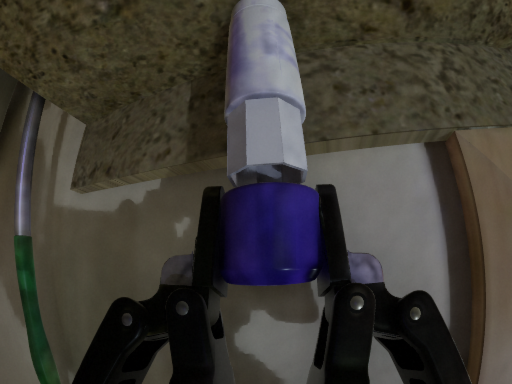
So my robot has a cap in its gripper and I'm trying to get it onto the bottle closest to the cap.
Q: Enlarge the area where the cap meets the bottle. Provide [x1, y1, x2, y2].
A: [160, 90, 350, 280]
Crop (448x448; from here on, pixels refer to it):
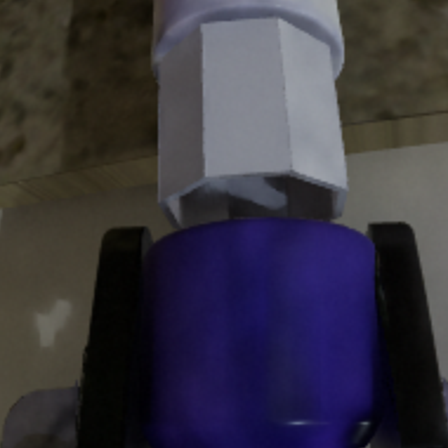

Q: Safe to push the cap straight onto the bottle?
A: Yes. It's lined up and straight, so slide it straight on.
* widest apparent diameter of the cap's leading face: 230 px
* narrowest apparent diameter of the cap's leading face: 64 px
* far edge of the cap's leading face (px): [261, 276]
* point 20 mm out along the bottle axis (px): [262, 333]
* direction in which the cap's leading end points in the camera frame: [-0.02, -0.96, 0.29]
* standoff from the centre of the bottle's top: 7 mm
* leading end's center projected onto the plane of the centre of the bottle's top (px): [257, 209]
